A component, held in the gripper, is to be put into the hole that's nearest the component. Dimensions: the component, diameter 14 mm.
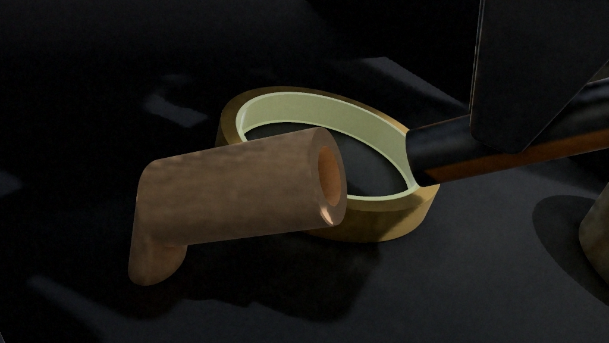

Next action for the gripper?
Tilt the component's tail end 4 degrees down in the image and 3 degrees away from the camera, pivoting on its leading end. Shift the component 0.6 mm down in the image and 3.8 mm toward the camera. Then guide it straight in.
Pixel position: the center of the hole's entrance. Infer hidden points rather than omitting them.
(329, 175)
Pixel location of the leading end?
(409, 160)
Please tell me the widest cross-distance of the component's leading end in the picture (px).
57 px
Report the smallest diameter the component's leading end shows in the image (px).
15 px
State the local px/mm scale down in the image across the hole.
4.1
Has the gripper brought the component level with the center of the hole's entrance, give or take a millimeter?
No
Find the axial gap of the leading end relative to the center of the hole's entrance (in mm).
19.4 mm
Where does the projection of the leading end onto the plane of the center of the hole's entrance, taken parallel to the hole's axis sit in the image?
(334, 172)
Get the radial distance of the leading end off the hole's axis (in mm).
3.9 mm
